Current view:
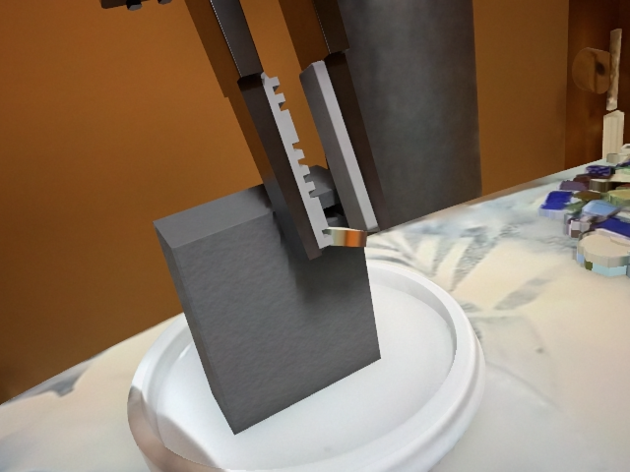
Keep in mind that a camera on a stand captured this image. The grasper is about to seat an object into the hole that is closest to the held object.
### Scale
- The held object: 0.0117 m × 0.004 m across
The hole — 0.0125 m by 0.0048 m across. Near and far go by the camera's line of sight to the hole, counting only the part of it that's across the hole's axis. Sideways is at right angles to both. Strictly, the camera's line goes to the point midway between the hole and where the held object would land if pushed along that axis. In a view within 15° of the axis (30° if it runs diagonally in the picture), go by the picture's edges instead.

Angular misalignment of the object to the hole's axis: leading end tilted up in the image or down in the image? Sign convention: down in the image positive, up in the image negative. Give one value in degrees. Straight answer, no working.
8

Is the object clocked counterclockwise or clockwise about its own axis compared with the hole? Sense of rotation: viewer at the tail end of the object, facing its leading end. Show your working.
Across its leading end, its midline runs from (325, 240) to (326, 226)
Matched to the hole, that would run from (327, 240) to (323, 226)
So it's rolled about 23° clockwise
So: Clockwise

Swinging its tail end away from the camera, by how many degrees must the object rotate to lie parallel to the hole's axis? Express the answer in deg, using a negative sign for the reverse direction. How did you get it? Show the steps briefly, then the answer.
If it were straight, the object would be seen about 35° from end-on
It's seen about 21° from end-on
Its tail end leans 35 - 21 = 14° towards the camera, so its leading end points away from the camera
So: 14

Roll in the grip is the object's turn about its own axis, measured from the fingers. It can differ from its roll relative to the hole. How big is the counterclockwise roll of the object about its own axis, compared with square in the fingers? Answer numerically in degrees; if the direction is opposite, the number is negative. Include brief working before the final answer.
Across its leading end, its midline runs from (325, 240) to (326, 226)
Square in the fingers, that would run from (327, 240) to (323, 226)
So it's rolled about 23° clockwise
So: -23

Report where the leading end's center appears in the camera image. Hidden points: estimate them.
(325, 233)

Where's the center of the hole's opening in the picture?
(324, 216)

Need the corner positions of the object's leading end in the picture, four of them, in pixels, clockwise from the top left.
(306, 225), (345, 227), (344, 242), (305, 239)

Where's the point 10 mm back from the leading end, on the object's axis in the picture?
(339, 236)

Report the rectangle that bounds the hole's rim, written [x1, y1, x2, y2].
[303, 201, 344, 231]

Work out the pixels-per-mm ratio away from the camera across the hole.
2.9

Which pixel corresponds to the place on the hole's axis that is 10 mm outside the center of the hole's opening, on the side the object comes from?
(342, 227)

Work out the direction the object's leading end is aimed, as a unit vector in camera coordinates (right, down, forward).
[-0.33, -0.08, 0.94]

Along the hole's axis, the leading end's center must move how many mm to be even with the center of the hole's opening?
4.0 mm

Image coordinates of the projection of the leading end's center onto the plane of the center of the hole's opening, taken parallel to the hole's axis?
(319, 229)
